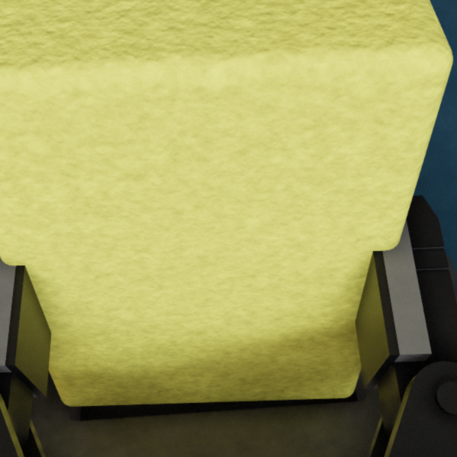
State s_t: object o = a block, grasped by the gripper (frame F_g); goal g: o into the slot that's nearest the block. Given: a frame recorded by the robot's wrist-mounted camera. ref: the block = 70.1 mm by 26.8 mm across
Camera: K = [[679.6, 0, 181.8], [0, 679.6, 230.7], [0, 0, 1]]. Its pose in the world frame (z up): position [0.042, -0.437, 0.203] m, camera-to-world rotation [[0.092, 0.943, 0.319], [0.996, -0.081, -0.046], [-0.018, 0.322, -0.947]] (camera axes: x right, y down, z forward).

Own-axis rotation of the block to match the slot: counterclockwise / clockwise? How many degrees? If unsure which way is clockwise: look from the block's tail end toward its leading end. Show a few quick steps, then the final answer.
Across its leading end, its midline runs from (68, 361) to (344, 352)
Matched to the slot, that would run from (68, 364) to (344, 348)
So it's rolled about 2° clockwise
Answer: counterclockwise, 2°
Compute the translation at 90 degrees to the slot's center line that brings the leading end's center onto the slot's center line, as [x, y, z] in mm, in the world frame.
[-0.9, 1.7, -1.4]
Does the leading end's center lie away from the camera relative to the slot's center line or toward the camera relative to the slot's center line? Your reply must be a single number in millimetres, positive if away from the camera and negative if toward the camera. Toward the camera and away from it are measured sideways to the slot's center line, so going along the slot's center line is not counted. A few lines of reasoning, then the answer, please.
Leading end at (205, 356), slot at (212, 354)
Gap along the axis ≈ 1.9 mm
Pushed straight in, it lands at (206, 360)
Its miss has a component of 5.5 px toward the camera
Scale that way ≈ 3.53 px/mm
Offset = 5.5 / 3.53 = 1.6 mm
Answer: -1.6
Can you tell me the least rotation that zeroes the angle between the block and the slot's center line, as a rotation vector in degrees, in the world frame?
[1, 1, 2]
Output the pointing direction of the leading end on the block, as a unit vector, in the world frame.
[0.85, -0.03, -0.52]
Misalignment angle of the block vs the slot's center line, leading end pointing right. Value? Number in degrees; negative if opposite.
-2
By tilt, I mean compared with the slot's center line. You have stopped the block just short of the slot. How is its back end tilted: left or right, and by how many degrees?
Right, 2°
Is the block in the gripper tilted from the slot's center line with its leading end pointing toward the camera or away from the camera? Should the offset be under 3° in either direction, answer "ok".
ok
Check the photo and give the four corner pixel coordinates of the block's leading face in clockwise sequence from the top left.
(73, 317), (336, 308), (353, 400), (63, 409)
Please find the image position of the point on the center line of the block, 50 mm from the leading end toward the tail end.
(197, 229)
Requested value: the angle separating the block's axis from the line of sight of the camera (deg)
29°
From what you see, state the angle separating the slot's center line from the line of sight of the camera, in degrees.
29°
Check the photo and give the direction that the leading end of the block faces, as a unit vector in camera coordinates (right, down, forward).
[0.06, 0.64, 0.77]
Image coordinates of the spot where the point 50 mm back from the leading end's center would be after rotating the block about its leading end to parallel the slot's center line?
(190, 233)
